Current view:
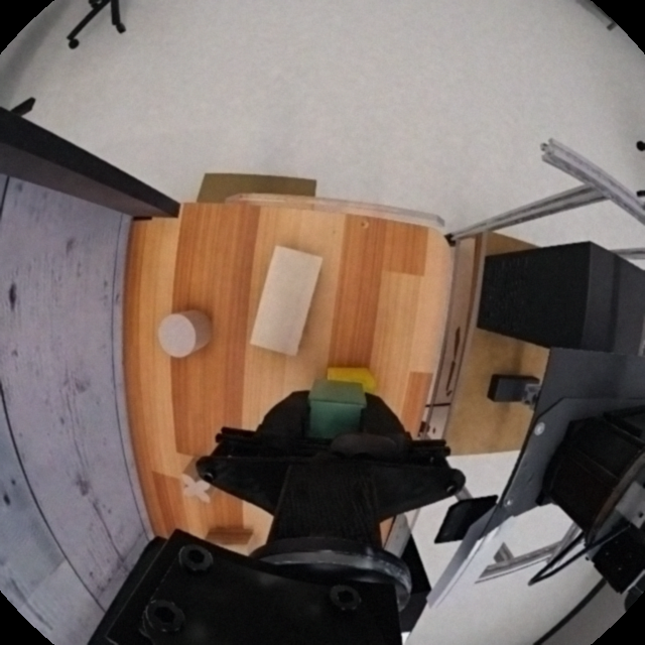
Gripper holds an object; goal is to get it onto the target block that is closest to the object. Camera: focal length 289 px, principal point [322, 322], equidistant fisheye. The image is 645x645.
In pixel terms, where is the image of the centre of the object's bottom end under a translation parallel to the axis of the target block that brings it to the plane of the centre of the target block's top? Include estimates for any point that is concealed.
[334, 395]
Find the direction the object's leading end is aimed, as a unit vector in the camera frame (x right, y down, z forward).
[0.07, -0.14, 0.99]
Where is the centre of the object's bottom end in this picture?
[335, 402]
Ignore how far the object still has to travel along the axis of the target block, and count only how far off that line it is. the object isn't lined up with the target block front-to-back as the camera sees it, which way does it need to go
back, away from the camera
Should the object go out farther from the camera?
Yes
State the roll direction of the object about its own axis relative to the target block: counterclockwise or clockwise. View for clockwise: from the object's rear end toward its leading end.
clockwise
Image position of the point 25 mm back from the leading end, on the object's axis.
[334, 422]
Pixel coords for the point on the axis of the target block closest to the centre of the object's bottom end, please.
[353, 409]
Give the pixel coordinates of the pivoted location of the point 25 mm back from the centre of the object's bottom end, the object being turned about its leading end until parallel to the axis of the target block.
[338, 421]
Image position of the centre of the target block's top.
[351, 402]
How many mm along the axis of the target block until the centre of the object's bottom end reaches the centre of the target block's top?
10.2 mm
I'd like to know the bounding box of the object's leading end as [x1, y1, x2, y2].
[309, 377, 363, 425]
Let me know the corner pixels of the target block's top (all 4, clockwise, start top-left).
[328, 380], [376, 381], [372, 422], [327, 422]
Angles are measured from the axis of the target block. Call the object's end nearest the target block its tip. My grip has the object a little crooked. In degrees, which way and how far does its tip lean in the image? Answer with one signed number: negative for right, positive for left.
-5°
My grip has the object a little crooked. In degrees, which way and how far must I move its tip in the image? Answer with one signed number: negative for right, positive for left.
5°
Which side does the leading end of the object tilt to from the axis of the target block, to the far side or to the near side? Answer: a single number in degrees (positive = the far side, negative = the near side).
0
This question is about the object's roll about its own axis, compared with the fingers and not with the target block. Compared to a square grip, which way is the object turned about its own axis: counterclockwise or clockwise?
clockwise
